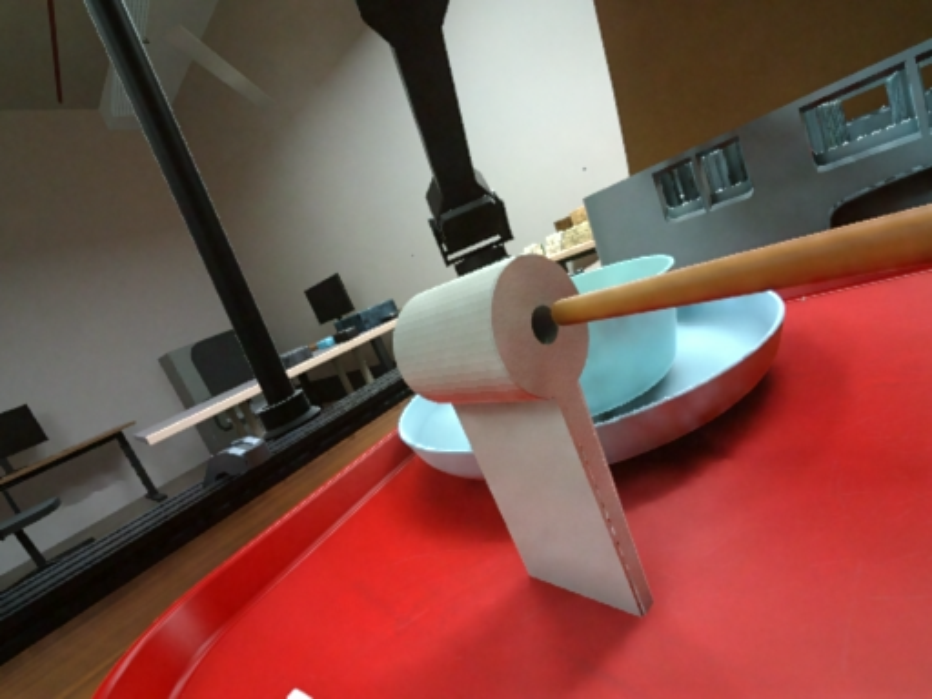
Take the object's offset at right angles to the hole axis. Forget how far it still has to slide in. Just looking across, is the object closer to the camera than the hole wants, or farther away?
farther away
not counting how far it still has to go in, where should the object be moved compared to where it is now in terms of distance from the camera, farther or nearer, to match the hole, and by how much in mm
nearer, 1.3 mm
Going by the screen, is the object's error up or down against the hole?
The error is up on the screen.
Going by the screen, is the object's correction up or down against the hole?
The correction is down on the screen.
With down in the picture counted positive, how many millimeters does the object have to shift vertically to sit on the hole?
1.5 mm
